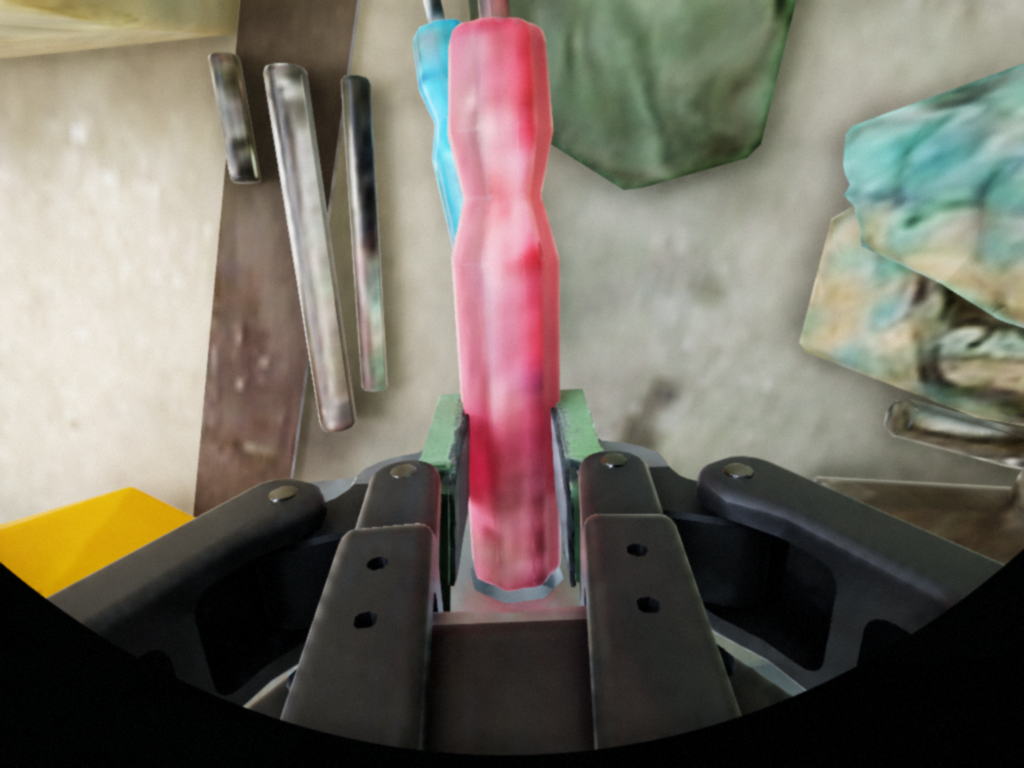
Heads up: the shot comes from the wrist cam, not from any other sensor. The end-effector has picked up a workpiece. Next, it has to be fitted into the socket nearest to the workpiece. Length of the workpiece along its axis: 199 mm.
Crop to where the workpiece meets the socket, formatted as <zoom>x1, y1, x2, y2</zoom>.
<zoom>290, 300, 720, 730</zoom>
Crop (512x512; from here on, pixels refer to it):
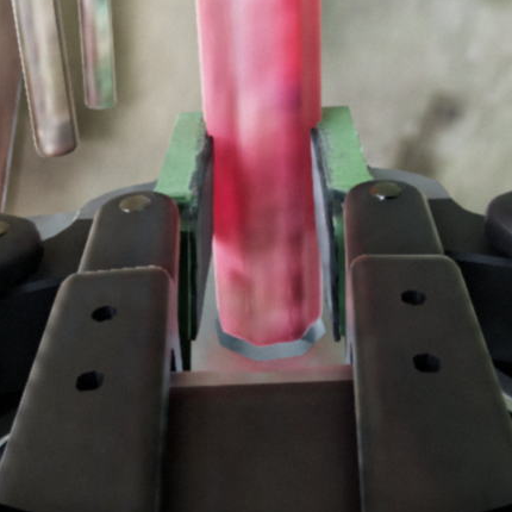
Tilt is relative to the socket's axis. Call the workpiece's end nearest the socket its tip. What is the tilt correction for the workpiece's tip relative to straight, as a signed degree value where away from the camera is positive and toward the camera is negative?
-4°
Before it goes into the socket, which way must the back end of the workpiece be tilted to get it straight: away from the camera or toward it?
The back end must be tilted 4° away from the camera.
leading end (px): (269, 317)
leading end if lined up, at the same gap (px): (269, 313)
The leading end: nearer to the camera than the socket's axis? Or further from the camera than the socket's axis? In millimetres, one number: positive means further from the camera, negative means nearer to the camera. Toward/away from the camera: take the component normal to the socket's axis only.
-2
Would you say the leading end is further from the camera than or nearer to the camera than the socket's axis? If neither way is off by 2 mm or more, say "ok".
ok
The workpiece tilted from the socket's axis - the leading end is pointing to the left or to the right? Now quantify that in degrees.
1° right
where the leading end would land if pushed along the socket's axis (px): (269, 329)
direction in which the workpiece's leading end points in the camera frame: [0.04, 0.94, 0.33]
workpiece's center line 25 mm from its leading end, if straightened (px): (267, 214)
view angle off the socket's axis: 56°
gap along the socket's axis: 3 mm
